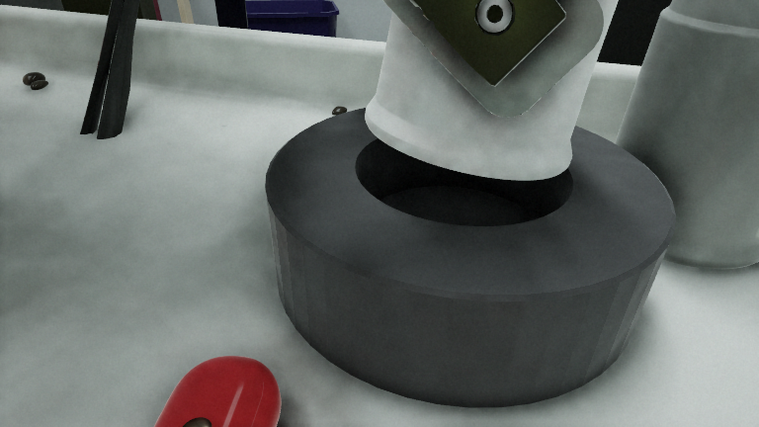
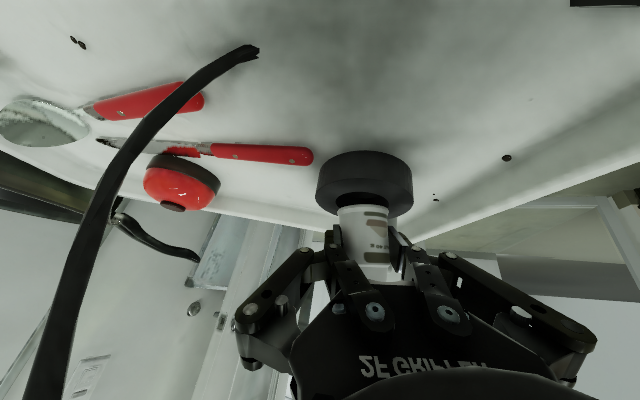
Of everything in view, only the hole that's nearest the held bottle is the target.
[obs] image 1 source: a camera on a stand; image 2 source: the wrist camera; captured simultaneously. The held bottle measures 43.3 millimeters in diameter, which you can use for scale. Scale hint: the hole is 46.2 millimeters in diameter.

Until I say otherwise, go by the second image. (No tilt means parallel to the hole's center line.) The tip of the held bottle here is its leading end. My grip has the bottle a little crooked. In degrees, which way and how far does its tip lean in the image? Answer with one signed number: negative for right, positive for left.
6°
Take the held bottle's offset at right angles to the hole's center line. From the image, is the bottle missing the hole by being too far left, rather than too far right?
No
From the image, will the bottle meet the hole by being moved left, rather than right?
Yes
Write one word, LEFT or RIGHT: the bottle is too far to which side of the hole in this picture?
RIGHT
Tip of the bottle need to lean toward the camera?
No
